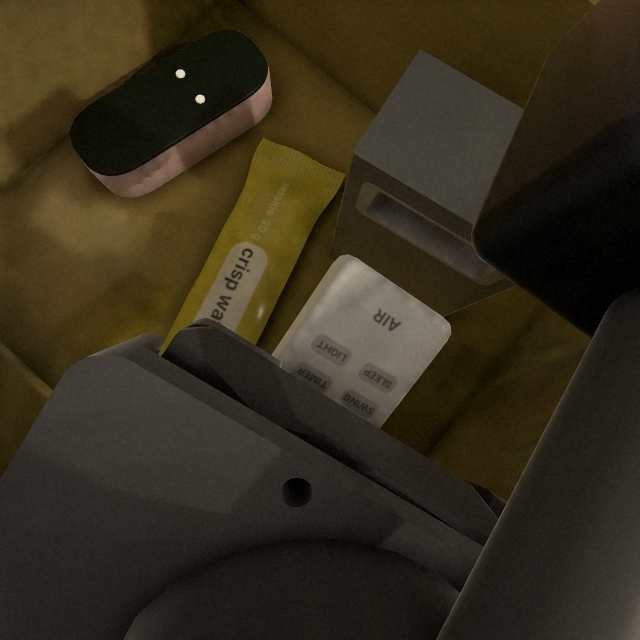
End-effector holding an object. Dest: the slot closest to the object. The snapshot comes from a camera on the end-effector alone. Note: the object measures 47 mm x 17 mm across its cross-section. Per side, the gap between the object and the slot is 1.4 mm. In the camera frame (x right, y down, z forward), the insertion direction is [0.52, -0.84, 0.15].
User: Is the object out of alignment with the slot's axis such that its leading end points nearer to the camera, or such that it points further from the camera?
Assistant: Nearer
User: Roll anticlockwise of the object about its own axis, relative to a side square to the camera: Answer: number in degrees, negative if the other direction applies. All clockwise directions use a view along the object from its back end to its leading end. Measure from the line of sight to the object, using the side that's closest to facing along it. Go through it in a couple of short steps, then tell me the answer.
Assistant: Across its leading end, its midline runs from [349, 253] to [446, 319]
Square to the camera, that would run from [349, 252] to [452, 323]
So it's rolled about 21° clockwise
Final answer: -21
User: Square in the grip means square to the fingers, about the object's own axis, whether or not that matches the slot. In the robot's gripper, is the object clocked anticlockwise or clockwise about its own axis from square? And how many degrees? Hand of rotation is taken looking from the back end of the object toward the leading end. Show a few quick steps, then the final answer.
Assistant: Across its leading end, its midline runs from [349, 253] to [446, 319]
Square in the fingers, that would run from [348, 252] to [448, 320]
So it's rolled about 6° clockwise
Final answer: Clockwise, 6°
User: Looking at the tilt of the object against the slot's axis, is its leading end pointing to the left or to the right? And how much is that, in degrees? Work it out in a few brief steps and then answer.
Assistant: Leading end at [399, 287]
30 mm back along its center line: [350, 355]
If it were straight, that would be at [356, 361]
The difference has a component of 7.6 px to the left
At about 2.88 px/mm, that's 7.6 / 2.88 = 2.6 mm
Its back end leans asin(2.6 / 30) = 5° that way, so its leading end points to the right
Final answer: Right, 5°
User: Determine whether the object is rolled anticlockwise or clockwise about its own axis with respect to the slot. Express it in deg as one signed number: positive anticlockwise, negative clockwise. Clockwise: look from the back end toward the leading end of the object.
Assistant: -16
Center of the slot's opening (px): [428, 237]
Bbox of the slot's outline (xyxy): [364, 188, 503, 280]
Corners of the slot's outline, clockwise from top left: [374, 188], [503, 265], [476, 280], [364, 213]
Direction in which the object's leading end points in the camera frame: [0.55, -0.81, -0.19]
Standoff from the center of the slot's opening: 21.7 mm
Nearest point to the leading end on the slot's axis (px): [399, 287]
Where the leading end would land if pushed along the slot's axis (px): [429, 237]
